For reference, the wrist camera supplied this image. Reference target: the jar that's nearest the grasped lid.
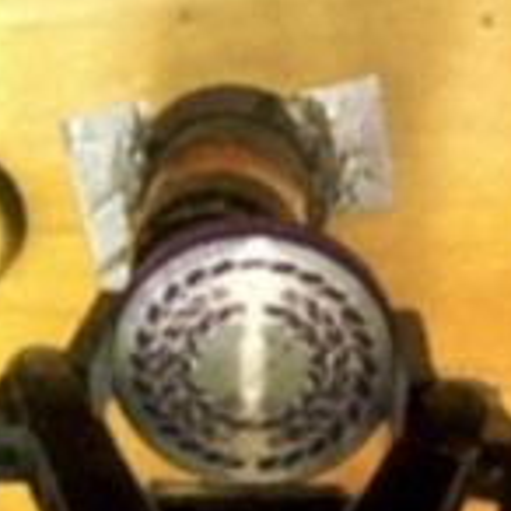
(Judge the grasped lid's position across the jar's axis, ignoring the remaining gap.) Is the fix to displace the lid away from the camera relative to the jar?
Yes
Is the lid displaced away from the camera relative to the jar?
No
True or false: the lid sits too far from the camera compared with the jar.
False
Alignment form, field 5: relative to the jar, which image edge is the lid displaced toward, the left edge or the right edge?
Right edge
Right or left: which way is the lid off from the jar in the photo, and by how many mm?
Right, 13.9 mm
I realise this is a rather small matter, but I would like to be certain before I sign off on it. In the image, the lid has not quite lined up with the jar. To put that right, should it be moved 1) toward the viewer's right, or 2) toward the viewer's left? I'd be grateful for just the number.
2
